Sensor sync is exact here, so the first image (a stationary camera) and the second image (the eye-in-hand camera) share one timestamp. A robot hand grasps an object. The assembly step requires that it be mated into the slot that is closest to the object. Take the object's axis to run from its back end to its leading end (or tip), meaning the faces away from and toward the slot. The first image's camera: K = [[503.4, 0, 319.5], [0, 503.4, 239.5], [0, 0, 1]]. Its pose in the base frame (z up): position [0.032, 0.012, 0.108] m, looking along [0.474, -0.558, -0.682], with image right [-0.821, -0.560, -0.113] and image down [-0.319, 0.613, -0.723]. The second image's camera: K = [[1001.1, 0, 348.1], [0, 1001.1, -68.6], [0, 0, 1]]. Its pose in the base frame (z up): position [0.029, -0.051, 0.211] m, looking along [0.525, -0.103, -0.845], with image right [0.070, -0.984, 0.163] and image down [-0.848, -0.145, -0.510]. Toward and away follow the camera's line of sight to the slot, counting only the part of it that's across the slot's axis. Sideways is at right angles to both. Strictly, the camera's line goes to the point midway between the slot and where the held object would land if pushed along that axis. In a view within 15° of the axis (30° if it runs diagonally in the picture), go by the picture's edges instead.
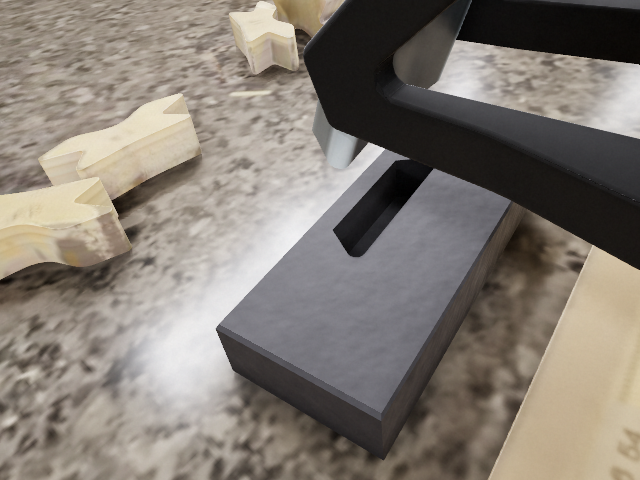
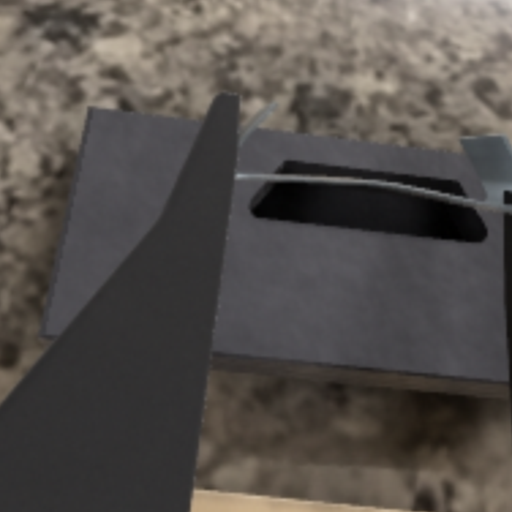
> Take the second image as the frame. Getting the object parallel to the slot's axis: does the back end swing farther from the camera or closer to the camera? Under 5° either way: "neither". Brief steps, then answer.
Leading end at [358, 157]
20 mm back along its center line: [383, 157]
If it were straight, that would be at [381, 115]
The difference has a component of 32.4 px closer to the camera
At about 6.32 px/mm, that's 32.4 / 6.32 = 5.1 mm
Its back end leans asin(5.1 / 20) = 15° that way, so its leading end points farther from the camera
Answer: Farther
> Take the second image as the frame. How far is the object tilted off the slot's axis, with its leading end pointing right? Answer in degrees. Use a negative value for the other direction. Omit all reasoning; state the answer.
-10
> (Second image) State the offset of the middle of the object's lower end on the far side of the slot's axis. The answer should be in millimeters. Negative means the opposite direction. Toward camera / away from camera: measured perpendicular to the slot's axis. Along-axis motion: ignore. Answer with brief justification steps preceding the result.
The second image: leading end at [358, 157], slot at [370, 200]
The first image: leading end at [376, 106], slot at [384, 198]
Let g be the gap along the axis, d the offset away from the second image's camera, and s the offset to the right in the second image
s ≈ -5.8 mm
In the second image it looks 4.5 mm out along the axis: 0.33 g + 0.94 d + 0.04 s = 4.5
In the first image it looks 20.5 mm out along the axis: 0.78 g + 0.52 d + 0.35 s = 20.5
Solving: g = 33.3 mm, d = -6.7 mm
Answer: -6.7
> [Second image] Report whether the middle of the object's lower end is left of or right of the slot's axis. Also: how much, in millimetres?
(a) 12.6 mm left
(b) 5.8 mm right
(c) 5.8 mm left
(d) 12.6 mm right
c
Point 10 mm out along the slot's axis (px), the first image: [383, 169]
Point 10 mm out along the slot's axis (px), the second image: [380, 185]
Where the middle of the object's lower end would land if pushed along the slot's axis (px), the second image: [328, 212]
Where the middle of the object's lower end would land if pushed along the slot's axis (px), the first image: [381, 219]
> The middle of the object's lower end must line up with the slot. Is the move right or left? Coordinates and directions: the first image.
Right
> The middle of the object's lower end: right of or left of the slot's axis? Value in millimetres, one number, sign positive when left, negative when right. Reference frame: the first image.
1.1
